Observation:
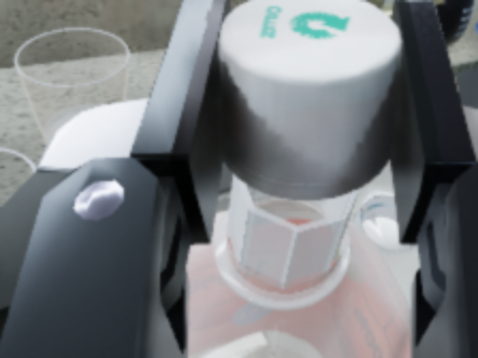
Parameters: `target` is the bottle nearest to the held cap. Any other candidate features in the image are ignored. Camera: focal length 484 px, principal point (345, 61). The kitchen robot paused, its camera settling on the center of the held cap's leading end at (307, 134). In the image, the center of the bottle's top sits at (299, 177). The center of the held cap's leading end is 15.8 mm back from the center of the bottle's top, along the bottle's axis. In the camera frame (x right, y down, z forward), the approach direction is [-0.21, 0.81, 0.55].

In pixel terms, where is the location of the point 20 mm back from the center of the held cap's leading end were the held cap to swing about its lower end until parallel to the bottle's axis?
(327, 47)

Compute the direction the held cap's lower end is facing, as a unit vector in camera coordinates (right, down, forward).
[-0.08, 0.83, 0.56]

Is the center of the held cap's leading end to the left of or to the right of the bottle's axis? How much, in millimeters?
Left, 0.4 mm

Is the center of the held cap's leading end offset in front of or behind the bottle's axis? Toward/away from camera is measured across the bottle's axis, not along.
In front

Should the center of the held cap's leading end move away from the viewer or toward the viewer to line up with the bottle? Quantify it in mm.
Away, 3.4 mm

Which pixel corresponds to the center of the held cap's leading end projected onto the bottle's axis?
(312, 122)

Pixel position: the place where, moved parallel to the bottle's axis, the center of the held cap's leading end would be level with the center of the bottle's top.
(295, 189)

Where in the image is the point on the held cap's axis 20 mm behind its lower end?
(311, 44)

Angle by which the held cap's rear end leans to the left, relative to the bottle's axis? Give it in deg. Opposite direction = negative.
8
